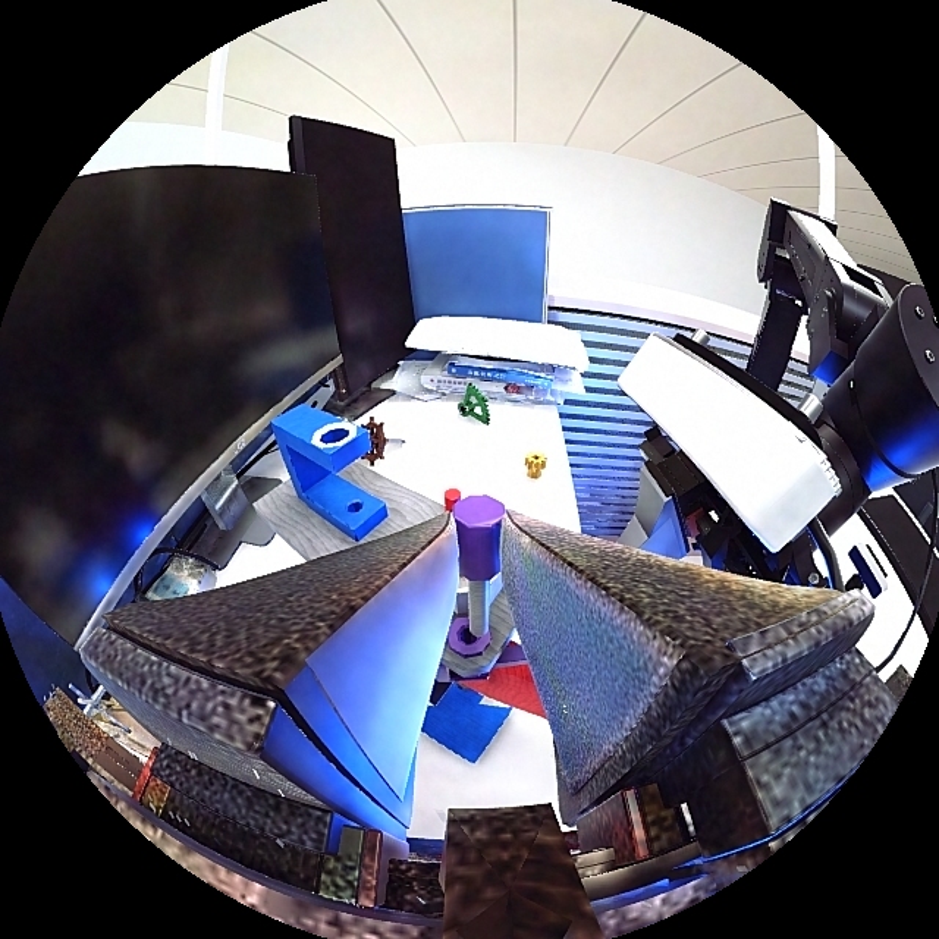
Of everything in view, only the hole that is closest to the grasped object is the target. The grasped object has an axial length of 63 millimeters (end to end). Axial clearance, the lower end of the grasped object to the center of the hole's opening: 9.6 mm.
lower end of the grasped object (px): x=478, y=633
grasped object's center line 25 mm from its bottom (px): x=479, y=596
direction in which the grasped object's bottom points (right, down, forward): [0.02, 0.84, 0.54]
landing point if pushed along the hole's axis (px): x=478, y=642
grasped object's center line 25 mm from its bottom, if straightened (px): x=479, y=602
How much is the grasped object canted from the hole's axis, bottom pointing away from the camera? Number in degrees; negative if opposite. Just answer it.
-5
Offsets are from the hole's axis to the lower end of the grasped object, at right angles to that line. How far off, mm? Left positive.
-3.9 mm
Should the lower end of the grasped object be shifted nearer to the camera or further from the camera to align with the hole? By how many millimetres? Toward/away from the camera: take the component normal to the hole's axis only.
3.6 mm further
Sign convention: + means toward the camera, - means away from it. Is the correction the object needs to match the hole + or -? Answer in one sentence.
The correction is -.
